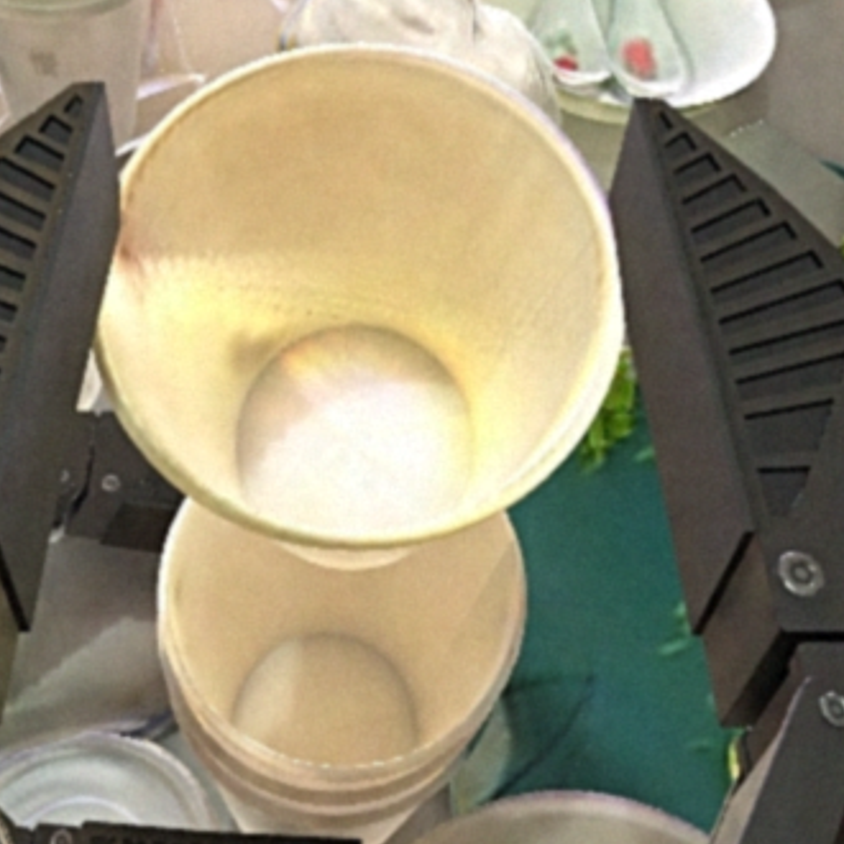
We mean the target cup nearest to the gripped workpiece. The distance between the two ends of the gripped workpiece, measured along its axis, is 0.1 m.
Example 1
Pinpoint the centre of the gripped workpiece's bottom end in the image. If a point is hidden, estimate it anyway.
(353, 443)

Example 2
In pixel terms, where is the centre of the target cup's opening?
(344, 573)

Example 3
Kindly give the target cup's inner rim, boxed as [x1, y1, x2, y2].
[167, 421, 516, 767]

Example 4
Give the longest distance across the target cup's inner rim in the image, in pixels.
350

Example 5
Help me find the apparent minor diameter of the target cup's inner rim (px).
343

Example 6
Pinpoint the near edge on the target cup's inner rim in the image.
(318, 765)

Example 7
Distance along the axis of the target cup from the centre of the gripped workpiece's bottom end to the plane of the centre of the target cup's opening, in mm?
16.8 mm

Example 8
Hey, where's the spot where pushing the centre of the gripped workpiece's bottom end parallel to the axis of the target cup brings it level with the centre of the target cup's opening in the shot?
(348, 482)

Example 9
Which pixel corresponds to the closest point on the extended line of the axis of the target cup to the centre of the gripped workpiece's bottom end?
(350, 536)

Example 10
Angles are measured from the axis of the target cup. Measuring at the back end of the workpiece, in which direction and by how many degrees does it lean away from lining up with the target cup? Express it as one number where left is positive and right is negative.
+2°

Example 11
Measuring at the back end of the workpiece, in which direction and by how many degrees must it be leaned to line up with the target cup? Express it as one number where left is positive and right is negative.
-2°

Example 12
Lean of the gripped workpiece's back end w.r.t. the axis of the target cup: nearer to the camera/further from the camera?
Nearer

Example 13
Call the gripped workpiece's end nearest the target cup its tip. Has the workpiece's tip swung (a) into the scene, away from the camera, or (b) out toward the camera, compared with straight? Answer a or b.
a

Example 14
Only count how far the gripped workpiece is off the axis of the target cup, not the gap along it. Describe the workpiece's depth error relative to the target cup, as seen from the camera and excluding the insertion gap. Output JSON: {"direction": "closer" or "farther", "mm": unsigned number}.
{"direction": "farther", "mm": 21.2}

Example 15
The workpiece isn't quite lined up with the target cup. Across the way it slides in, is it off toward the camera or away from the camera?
away

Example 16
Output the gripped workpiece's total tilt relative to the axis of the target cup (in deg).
16
